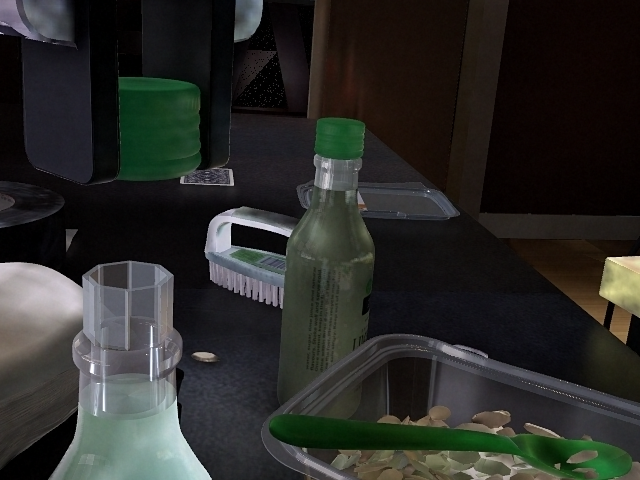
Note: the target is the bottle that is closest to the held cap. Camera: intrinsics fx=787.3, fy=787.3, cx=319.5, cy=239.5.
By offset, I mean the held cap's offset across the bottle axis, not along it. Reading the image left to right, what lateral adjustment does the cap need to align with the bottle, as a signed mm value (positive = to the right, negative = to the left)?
-2.4 mm
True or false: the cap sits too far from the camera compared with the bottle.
False
